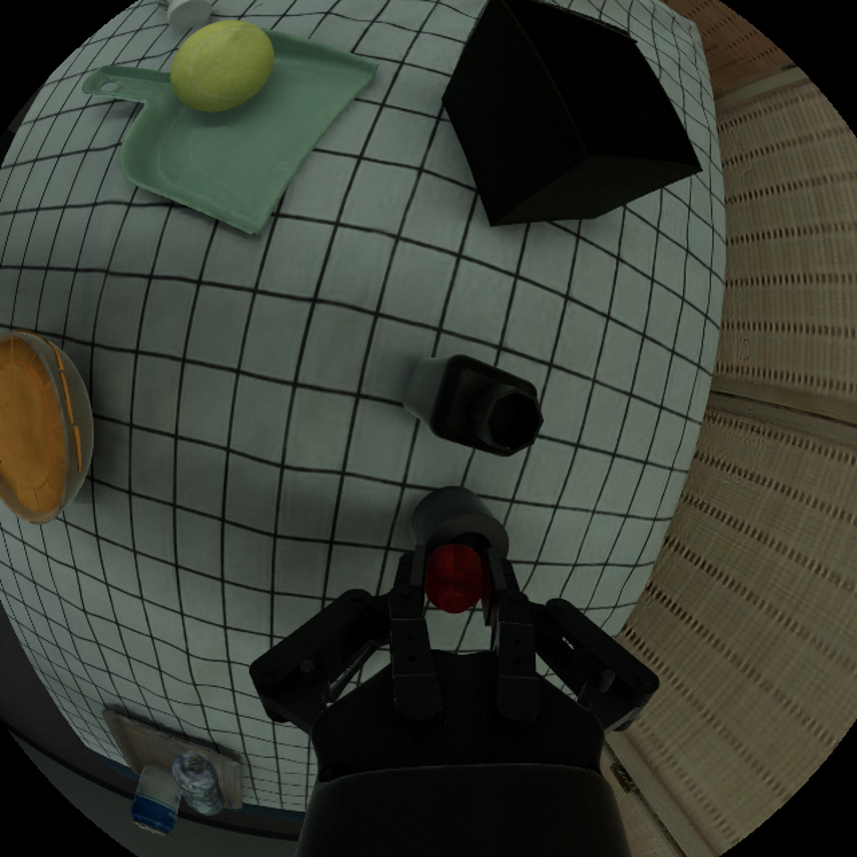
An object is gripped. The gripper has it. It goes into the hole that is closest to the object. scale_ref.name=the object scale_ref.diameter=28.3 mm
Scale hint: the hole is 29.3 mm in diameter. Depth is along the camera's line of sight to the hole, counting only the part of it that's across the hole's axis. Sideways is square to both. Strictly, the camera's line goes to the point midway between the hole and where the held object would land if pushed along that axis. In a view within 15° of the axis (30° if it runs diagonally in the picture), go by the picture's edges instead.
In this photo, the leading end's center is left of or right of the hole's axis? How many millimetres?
8.8 mm left
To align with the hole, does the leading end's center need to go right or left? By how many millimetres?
8.8 mm right
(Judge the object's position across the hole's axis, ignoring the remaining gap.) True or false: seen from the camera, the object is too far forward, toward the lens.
True
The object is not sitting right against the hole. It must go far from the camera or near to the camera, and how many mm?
Far from the camera, by 5.3 mm.
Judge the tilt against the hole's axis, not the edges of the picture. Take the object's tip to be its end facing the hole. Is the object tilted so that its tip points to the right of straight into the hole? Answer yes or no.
yes
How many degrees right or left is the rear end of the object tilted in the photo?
13.7° left.
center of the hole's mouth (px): (467, 554)
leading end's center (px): (453, 565)
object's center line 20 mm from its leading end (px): (454, 589)
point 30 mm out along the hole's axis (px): (484, 586)
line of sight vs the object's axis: 37.2°
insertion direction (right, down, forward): [-0.20, -0.21, 0.96]
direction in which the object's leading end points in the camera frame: [0.04, -0.26, 0.96]
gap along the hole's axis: 9.9 mm
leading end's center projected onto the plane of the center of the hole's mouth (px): (449, 555)
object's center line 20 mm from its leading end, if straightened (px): (464, 587)
